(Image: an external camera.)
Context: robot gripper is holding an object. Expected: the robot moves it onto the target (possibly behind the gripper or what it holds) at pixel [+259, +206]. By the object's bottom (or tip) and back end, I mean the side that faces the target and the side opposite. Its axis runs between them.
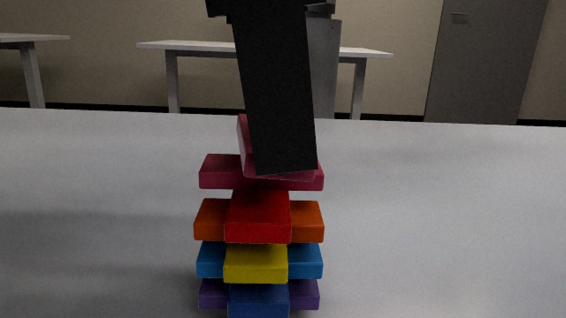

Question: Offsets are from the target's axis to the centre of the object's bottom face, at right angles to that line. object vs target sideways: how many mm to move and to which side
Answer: 2.6 mm, left
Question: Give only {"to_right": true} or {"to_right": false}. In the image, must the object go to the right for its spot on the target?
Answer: {"to_right": false}
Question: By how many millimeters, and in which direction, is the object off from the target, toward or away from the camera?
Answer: 8.2 mm away from the camera
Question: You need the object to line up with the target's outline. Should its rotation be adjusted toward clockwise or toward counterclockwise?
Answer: It should be adjusted toward clockwise.
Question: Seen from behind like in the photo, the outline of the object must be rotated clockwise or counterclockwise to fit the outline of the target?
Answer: clockwise
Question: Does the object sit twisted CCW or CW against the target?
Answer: It sits twisted 9° CCW.
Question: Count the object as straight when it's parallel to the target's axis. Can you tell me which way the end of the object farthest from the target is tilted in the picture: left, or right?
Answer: Right
